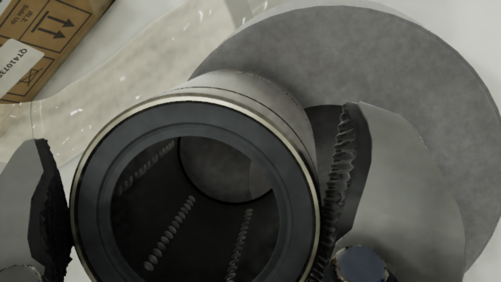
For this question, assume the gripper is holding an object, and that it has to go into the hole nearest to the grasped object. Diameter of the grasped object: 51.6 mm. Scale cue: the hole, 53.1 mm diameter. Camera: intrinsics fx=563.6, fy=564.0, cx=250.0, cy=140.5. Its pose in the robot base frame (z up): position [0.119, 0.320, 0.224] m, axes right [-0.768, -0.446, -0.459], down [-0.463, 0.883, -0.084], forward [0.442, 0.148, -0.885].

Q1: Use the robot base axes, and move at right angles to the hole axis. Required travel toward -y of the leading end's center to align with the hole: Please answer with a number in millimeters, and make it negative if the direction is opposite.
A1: 2.3
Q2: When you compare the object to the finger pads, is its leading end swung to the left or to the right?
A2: right
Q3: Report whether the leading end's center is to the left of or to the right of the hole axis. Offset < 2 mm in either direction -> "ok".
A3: left
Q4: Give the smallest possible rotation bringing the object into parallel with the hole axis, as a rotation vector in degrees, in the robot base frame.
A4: [-7, -2, -3]
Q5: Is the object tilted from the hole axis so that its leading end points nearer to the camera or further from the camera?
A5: further
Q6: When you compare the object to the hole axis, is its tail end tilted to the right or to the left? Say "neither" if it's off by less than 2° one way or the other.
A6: neither
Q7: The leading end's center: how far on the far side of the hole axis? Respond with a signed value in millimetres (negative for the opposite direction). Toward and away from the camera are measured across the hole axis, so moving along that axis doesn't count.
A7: -8.1
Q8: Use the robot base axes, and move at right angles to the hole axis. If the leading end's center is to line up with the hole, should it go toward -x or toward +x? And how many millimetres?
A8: -x, 29.1 mm
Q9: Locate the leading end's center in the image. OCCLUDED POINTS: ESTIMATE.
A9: [233, 149]
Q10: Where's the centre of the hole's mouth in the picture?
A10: [328, 182]
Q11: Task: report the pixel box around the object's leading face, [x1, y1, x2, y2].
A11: [155, 69, 314, 225]
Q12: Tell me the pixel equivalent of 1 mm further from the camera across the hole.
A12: 2.8
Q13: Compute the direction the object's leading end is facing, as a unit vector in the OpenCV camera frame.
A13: [0.09, -0.19, 0.98]
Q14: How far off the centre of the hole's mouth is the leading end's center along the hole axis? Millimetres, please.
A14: 6.0 mm
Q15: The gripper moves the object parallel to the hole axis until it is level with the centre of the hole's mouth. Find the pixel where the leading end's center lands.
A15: [236, 143]
